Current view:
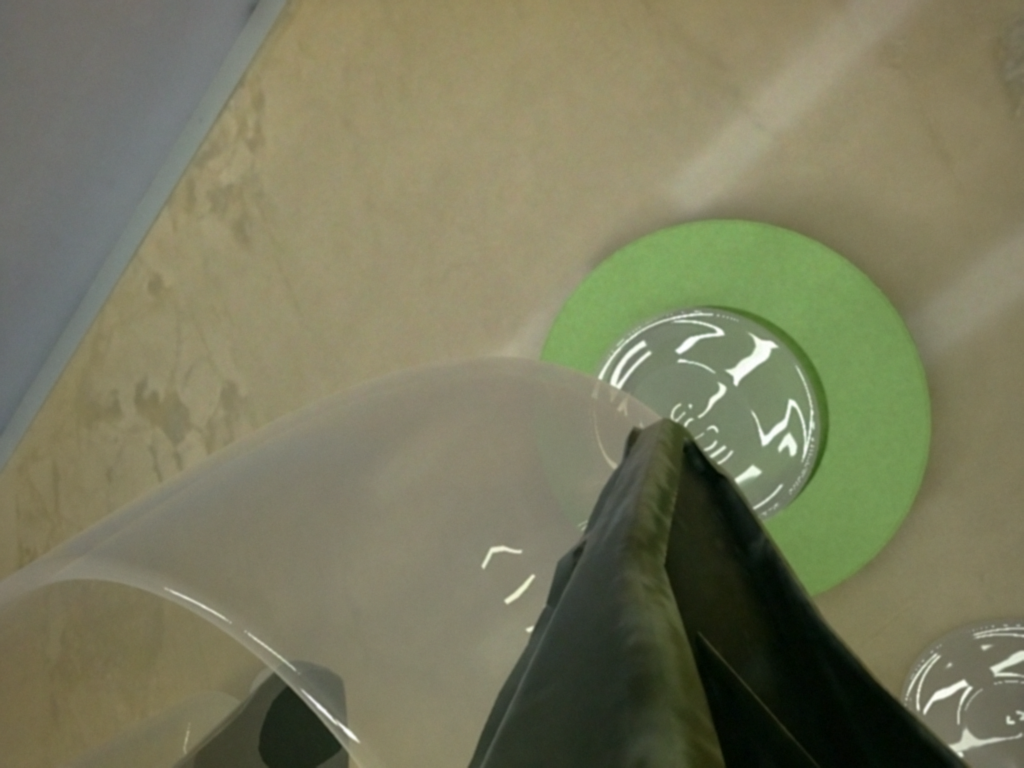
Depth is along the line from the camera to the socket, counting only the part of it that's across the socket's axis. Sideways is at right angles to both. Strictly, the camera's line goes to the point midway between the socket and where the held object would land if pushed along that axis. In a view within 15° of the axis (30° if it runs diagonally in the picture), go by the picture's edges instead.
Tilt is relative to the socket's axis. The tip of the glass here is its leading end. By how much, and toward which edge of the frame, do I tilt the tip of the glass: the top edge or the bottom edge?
5° toward the bottom edge
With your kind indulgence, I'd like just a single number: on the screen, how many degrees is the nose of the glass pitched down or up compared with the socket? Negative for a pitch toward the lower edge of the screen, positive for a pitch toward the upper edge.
+5°
